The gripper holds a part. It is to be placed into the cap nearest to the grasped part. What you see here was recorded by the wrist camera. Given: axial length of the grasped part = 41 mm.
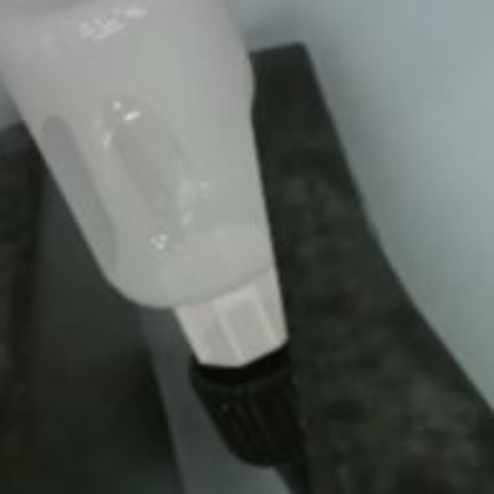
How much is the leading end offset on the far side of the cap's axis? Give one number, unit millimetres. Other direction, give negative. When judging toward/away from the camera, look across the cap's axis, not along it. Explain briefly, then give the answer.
Leading end at (244, 327), cap at (252, 344)
Gap along the axis ≈ 6.6 mm
Pushed straight in, it lands at (266, 373)
Its miss has a component of 32.8 px nearer to the camera
Scale that way ≈ 5.22 px/mm
Offset = 32.8 / 5.22 = 6.3 mm
Final answer: -6.3
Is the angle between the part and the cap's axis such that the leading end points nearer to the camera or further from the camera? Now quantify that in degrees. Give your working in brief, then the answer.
If it were straight, the part would be seen about 57° from end-on
It's seen about 54° from end-on
Its back end leans 57 - 54 = 3° nearer to the camera, so its leading end points further from the camera
Final answer: Further, 3°
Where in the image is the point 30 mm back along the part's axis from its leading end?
(132, 80)
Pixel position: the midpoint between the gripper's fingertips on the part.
(202, 179)
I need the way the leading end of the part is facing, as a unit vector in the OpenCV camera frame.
[0.29, 0.75, 0.59]
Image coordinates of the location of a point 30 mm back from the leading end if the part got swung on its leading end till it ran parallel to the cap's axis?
(125, 77)
